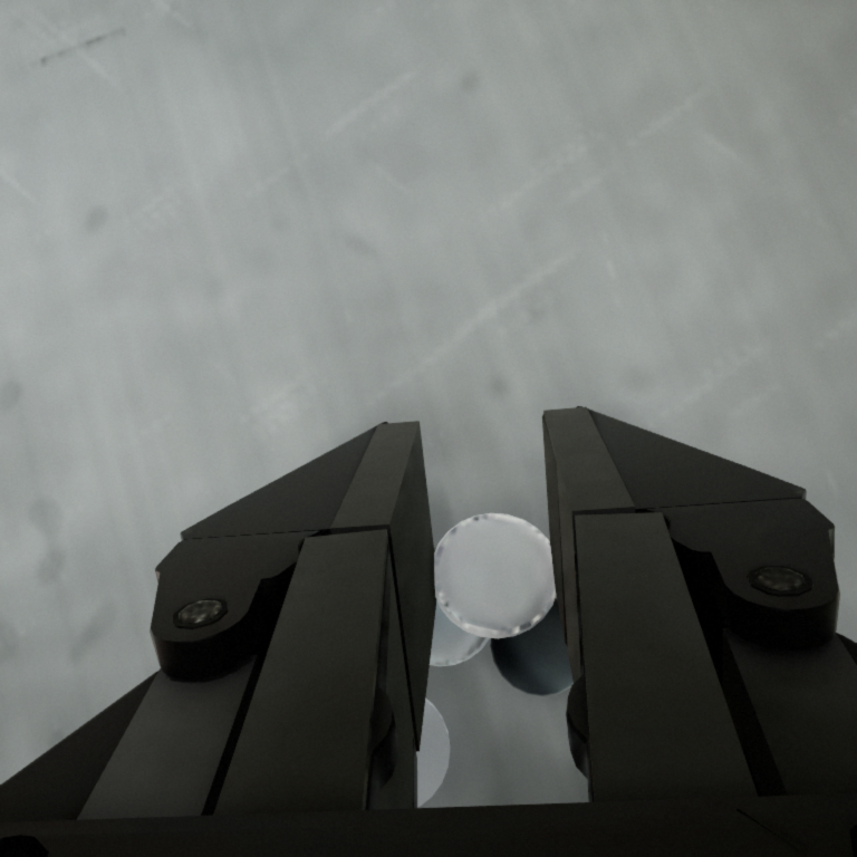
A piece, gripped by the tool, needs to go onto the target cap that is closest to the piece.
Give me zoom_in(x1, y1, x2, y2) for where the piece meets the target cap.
zoom_in(240, 410, 640, 810)
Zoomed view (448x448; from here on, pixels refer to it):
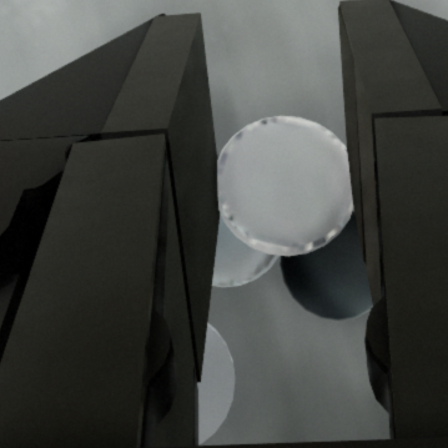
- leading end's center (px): x=284, y=186
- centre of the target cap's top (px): x=222, y=220
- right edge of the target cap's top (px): x=288, y=221
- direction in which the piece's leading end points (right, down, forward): [0.08, 0.54, 0.84]
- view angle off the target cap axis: 9.0°
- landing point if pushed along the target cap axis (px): x=289, y=183
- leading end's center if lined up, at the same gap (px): x=212, y=225
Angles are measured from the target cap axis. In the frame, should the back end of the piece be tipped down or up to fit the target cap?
down
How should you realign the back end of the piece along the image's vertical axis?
Tilt it down
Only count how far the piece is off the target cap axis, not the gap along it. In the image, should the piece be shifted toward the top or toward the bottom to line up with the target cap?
Toward the bottom
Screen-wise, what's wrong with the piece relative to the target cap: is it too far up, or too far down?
It's too far up on the screen.
